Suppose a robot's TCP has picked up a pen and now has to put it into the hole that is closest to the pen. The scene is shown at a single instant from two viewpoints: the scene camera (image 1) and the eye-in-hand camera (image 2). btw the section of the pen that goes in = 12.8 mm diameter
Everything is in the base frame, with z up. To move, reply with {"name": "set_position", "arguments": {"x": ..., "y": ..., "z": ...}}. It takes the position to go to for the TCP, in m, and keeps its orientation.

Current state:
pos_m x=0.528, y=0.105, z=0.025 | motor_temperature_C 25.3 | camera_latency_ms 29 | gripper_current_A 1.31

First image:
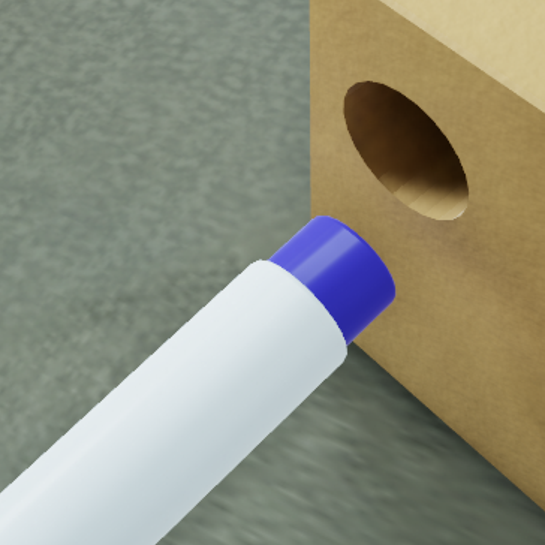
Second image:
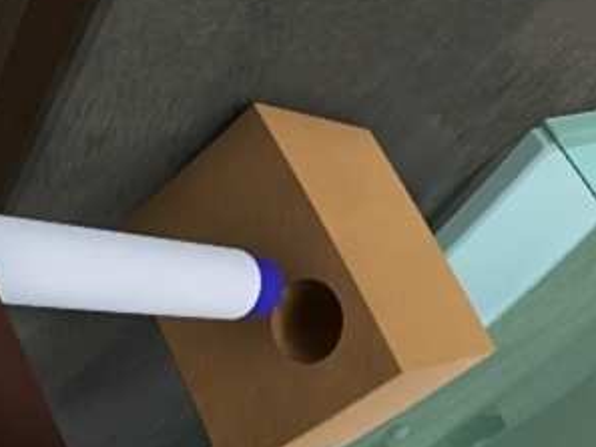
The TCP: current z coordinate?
0.025
